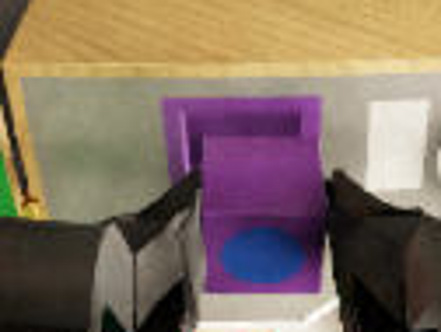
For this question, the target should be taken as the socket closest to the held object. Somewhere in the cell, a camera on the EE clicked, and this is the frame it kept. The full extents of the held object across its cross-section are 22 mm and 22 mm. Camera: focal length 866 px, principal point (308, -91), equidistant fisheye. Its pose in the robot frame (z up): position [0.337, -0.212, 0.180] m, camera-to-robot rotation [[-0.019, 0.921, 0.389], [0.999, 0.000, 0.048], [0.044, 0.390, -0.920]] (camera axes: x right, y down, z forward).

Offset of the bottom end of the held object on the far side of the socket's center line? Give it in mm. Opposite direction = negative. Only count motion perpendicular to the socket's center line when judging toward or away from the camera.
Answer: -3.0
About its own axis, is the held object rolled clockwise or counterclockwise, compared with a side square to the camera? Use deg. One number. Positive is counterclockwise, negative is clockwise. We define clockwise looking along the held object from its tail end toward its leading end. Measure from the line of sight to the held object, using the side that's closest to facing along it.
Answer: -1.3
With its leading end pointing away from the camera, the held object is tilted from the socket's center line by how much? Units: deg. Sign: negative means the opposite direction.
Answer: -0.2
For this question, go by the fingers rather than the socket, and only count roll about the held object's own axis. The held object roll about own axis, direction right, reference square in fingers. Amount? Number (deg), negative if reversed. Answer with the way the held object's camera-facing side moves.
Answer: 1.2
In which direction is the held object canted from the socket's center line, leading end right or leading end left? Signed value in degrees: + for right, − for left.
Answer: -0.5
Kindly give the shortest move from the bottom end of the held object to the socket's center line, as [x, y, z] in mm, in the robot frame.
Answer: [2.9, -3.7, 0.0]
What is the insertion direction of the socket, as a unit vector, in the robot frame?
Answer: [0.00, 0.00, -1.00]
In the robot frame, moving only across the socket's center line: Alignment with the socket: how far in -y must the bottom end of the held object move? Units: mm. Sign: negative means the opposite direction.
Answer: 3.7
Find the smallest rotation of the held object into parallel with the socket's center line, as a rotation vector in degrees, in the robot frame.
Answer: [0, 0, 0]
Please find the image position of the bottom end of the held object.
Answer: (261, 177)
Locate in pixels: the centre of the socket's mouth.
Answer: (243, 158)
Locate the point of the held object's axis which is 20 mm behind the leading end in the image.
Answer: (262, 249)
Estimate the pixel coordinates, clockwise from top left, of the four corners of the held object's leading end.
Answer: (204, 133), (319, 134), (314, 217), (207, 216)
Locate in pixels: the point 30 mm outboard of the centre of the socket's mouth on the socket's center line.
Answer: (241, 261)
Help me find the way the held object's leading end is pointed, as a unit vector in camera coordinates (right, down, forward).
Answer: [-0.05, -0.39, 0.92]
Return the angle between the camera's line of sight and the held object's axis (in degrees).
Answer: 40.9°
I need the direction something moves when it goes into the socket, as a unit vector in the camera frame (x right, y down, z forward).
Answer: [-0.04, -0.39, 0.92]
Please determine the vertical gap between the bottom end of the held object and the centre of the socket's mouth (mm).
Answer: 9.6 mm
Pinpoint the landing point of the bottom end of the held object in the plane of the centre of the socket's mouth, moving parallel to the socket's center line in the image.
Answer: (261, 147)
